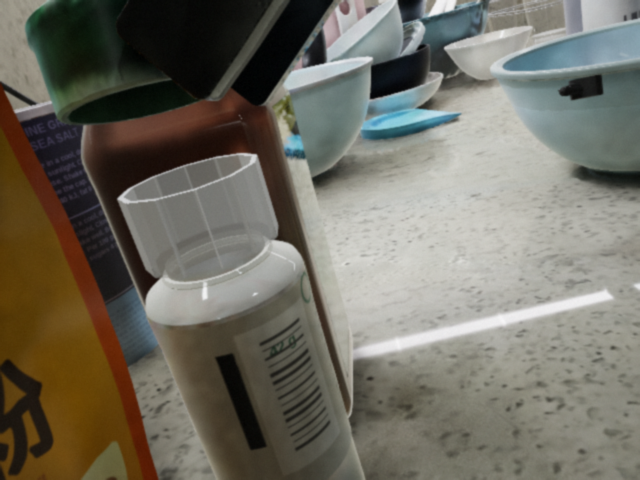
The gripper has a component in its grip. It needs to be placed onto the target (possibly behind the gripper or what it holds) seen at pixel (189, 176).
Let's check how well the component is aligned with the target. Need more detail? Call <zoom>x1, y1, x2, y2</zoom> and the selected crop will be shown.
<zoom>0, 0, 350, 350</zoom>
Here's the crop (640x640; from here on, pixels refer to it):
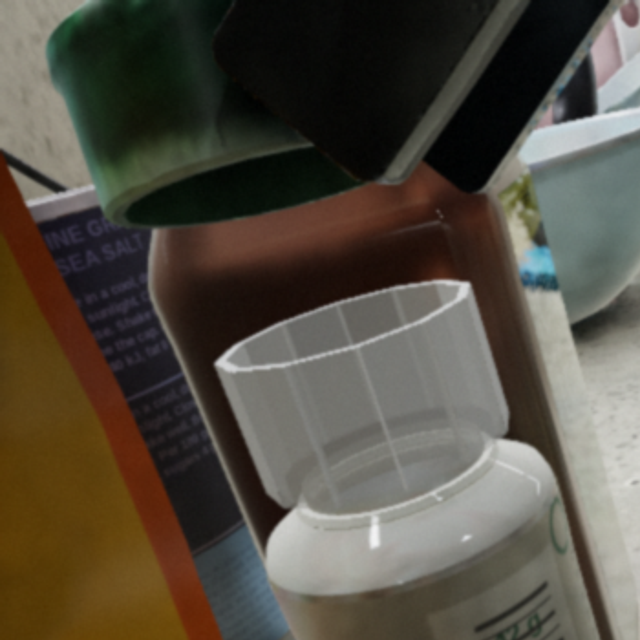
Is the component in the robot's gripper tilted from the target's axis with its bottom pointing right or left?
Left
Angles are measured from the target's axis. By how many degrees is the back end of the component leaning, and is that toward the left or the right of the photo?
1.9°, toward the right.
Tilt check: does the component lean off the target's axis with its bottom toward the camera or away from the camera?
Toward
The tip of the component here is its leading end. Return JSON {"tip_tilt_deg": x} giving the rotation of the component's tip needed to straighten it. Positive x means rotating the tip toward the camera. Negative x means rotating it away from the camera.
{"tip_tilt_deg": -12.7}
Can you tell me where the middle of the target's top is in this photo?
[346, 321]
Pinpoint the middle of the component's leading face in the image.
[275, 187]
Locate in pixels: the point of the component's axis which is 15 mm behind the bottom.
[236, 64]
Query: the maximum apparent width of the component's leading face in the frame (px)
334
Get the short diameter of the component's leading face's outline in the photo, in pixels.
61
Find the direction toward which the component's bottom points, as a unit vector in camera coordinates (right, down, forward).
[0.27, 0.95, 0.13]
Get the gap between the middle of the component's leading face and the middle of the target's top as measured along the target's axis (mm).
18.2
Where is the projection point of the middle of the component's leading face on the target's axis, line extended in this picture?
[297, 181]
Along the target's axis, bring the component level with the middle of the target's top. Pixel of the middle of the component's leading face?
[326, 327]
